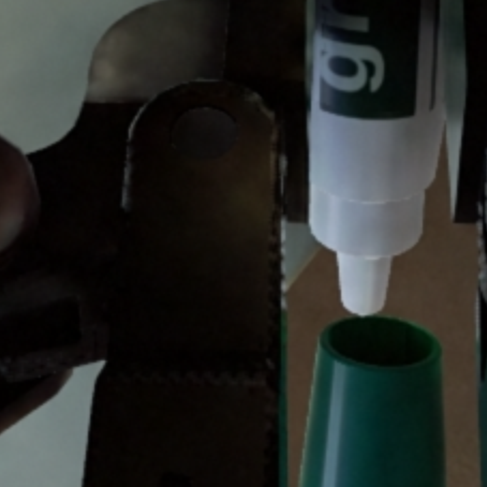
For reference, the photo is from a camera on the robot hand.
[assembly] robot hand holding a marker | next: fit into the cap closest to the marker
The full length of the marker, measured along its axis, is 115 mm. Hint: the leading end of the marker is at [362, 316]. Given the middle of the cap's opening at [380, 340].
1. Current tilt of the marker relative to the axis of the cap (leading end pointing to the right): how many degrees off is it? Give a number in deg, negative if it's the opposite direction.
1
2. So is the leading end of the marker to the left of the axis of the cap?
yes
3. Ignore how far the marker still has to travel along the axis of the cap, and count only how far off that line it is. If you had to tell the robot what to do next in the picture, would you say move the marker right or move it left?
I'd say move it right.
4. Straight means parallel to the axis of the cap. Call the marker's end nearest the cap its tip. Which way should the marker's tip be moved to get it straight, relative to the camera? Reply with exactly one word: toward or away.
toward
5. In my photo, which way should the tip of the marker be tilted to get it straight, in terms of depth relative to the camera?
Toward the camera
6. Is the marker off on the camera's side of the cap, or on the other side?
the camera's side
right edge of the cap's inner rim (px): [434, 346]
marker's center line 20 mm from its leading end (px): [367, 169]
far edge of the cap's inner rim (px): [381, 317]
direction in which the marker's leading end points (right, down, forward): [0.03, 0.93, 0.36]
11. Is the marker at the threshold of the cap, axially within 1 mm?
no
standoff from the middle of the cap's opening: 5.5 mm
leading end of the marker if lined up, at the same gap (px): [382, 299]
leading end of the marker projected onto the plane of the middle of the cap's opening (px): [360, 358]
